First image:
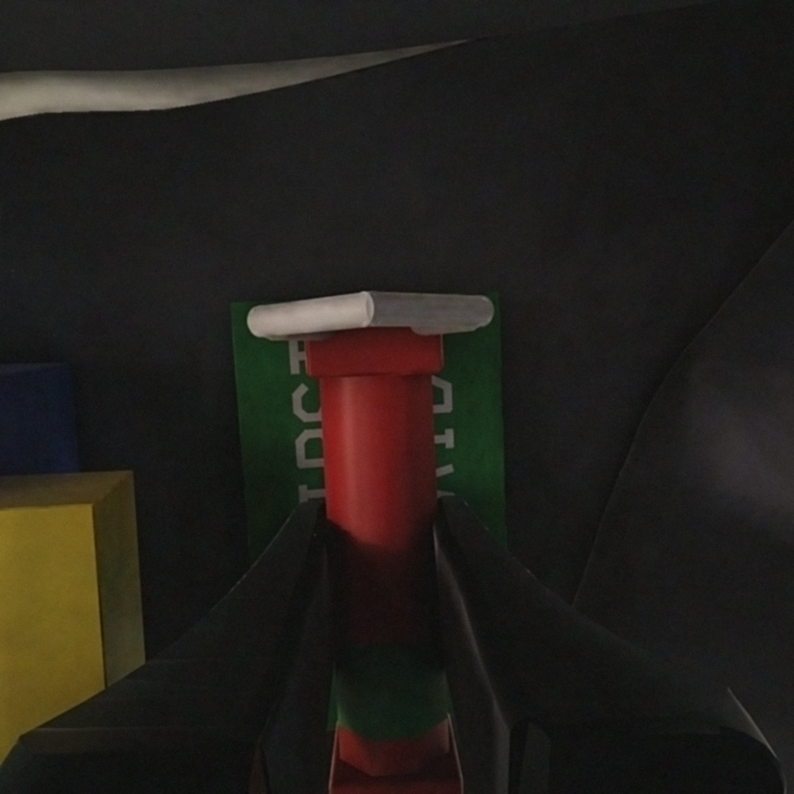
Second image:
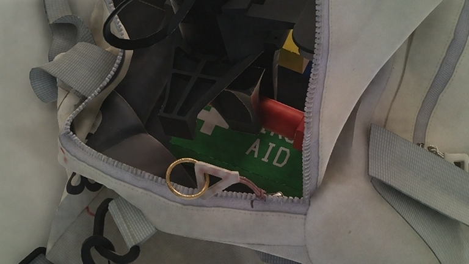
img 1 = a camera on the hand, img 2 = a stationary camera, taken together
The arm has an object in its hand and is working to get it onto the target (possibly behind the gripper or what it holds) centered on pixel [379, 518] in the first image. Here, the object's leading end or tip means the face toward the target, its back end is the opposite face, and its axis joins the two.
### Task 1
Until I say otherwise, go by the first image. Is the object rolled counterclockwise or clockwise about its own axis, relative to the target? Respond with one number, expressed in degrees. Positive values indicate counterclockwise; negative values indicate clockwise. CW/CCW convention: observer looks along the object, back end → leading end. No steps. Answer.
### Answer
0
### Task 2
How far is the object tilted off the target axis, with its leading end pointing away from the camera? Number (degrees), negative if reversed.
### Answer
6
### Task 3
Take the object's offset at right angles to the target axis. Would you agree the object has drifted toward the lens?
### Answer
Yes
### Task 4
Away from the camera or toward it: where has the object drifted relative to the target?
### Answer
Toward it
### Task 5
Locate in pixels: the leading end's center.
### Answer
x=384, y=544
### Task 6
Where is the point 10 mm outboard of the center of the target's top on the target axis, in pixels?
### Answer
x=385, y=533
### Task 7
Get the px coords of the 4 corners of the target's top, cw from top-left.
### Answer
x=227, y=301, x=501, y=289, x=513, y=709, x=261, y=741
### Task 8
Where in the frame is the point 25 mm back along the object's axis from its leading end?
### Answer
x=385, y=586
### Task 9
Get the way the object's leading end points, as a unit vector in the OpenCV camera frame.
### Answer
[-0.03, -0.04, 1.00]
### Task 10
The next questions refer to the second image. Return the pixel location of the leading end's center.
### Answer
x=252, y=117
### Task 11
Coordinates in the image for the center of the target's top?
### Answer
x=251, y=132
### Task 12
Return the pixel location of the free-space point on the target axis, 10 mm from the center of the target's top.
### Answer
x=251, y=124
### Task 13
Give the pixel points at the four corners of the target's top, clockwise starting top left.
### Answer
x=202, y=75, x=333, y=121, x=301, y=191, x=168, y=142
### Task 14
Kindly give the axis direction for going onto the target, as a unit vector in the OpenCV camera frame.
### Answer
[0.01, 0.50, 0.87]
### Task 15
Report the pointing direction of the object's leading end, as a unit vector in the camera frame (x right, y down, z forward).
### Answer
[-0.10, 0.55, 0.83]
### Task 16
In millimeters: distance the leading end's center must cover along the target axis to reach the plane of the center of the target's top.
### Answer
18.9 mm
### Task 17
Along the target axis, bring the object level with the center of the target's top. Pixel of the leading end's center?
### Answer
x=252, y=131
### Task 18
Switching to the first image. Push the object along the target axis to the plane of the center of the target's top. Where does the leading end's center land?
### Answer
x=374, y=516
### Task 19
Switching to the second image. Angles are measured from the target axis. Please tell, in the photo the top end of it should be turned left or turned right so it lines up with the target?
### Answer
left
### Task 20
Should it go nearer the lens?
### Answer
Yes
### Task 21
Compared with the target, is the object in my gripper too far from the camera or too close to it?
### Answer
It's too far from the camera.
